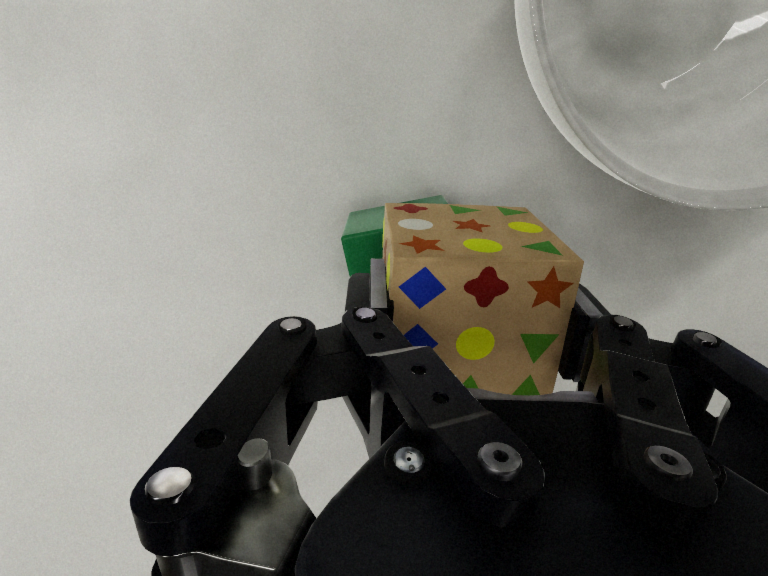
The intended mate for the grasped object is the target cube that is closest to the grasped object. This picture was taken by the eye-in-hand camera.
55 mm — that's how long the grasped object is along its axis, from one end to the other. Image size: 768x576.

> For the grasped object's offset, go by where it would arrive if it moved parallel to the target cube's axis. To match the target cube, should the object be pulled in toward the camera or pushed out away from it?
Pushed out
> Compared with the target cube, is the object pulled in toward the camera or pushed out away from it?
Pulled in
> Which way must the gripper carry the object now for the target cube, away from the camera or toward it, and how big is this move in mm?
Away from the camera, 4.6 mm.
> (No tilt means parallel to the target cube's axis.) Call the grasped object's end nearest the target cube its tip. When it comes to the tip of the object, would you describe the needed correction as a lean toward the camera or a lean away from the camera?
Away
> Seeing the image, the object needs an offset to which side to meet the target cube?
The left
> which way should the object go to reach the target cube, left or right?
left
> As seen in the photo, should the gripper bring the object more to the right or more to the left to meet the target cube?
It should bring it more to the left.
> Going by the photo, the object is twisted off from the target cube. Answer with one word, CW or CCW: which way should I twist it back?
CCW
